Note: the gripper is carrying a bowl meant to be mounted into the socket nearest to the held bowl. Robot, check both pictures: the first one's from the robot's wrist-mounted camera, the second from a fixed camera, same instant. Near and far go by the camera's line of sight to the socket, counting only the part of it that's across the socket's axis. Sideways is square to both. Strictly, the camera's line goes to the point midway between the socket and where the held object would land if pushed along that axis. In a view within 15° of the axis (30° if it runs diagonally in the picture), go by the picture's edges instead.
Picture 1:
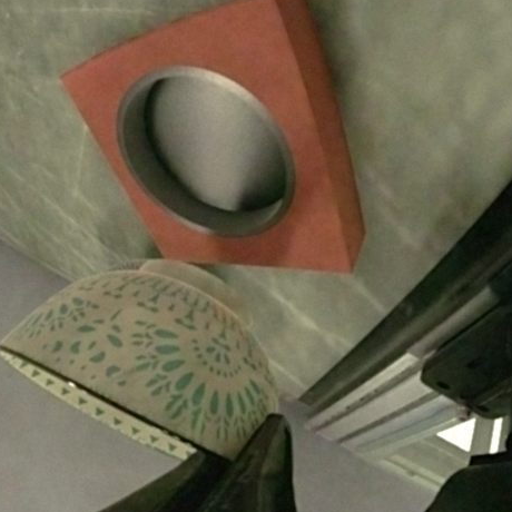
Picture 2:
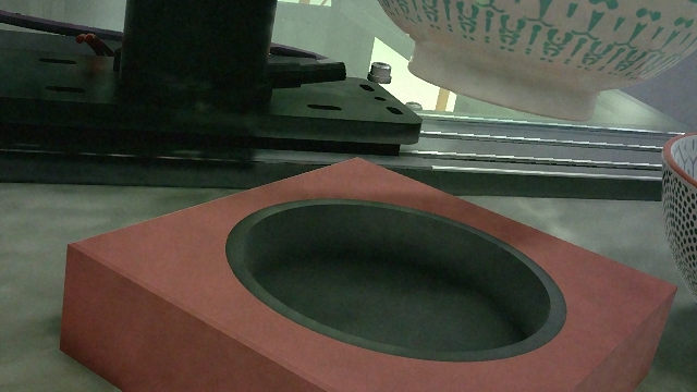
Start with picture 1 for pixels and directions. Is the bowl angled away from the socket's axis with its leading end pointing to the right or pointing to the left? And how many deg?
Left, 6°
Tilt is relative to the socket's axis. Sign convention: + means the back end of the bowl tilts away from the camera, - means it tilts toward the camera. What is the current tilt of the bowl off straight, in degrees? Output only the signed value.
+4
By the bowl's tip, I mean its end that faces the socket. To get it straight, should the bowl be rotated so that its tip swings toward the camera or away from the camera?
Away from the camera
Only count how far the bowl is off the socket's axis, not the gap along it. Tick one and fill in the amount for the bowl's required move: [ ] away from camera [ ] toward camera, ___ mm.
Toward camera, 24.5 mm
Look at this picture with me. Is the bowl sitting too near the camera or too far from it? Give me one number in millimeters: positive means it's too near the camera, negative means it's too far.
-24.5 mm
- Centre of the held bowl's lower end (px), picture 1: [195, 297]
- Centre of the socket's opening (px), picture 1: [197, 161]
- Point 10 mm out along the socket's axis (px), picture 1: [186, 173]
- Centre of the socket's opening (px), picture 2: [396, 267]
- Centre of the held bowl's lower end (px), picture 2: [498, 94]
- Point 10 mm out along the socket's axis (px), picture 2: [404, 232]
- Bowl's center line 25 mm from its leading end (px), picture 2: [523, 6]
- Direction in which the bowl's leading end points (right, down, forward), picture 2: [-0.24, 0.94, 0.25]
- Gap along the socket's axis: 41.0 mm
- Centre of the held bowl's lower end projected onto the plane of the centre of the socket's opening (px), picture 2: [465, 226]
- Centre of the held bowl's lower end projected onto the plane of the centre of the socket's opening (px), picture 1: [236, 236]
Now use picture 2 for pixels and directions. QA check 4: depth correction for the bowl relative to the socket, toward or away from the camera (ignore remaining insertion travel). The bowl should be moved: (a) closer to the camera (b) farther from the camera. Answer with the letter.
a
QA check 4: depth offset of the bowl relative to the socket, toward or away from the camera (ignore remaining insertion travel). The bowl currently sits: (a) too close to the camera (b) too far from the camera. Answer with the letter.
b
